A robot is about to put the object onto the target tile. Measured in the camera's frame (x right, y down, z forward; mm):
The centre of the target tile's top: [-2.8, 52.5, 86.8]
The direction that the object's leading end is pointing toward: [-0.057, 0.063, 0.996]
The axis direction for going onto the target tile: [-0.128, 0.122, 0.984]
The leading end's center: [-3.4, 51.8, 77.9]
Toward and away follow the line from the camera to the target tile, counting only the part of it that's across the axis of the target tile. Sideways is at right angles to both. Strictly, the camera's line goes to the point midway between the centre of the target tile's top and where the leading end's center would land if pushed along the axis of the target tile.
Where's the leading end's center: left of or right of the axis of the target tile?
left
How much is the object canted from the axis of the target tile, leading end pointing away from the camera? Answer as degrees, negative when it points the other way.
-2.6
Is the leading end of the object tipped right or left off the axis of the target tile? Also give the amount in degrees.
right, 4.7°
